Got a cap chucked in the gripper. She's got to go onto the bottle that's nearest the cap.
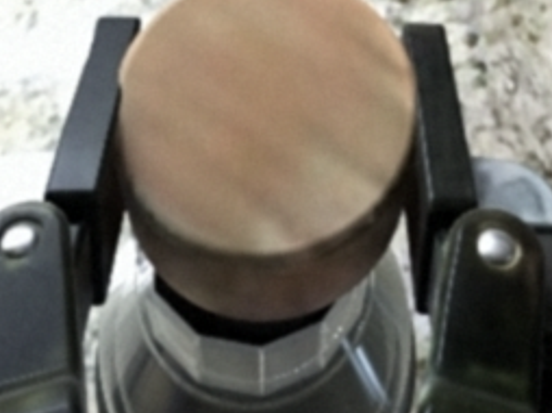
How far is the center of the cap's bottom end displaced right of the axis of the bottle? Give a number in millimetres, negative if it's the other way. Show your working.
Bottom at [266, 164], bottle at [253, 216]
Gap along the axis ≈ 6.8 mm
Pushed straight on, it lands at [266, 182]
Its miss has a component of 13.3 px right
Scale that way ≈ 5.94 px/mm
Offset = 13.3 / 5.94 = 2.2 mm
So: 2.2
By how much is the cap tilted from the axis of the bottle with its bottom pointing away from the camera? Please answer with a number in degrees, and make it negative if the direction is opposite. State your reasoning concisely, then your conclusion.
If it were straight, the cap would be seen about 25° from end-on
It's seen about 24° from end-on
Its back end leans 25 - 24 = 1° toward the camera, so its bottom points away from the camera
So: 1
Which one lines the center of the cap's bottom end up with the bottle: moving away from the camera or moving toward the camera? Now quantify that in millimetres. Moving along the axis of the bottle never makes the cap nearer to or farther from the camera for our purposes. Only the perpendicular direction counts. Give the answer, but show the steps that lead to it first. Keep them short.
Bottom at [266, 164], bottle at [253, 216]
Gap along the axis ≈ 6.8 mm
Pushed straight on, it lands at [266, 182]
Its miss has a component of 33.6 px away from the camera
Scale that way ≈ 6.09 px/mm
Offset = 33.6 / 6.09 = 5.5 mm
So: 5.5 mm toward
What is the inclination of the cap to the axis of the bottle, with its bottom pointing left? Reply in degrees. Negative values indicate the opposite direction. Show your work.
Bottom at [266, 164]
20 mm back along its center line: [266, 104]
If it were straight, that would be at [267, 103]
The difference has a component of 0.5 px left
At about 6.6 px/mm, that's 0.5 / 6.6 = 0.1 mm
Its back end leans asin(0.1 / 20) = 0° that way
So: 0
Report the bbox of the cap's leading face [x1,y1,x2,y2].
[124, 38, 406, 322]
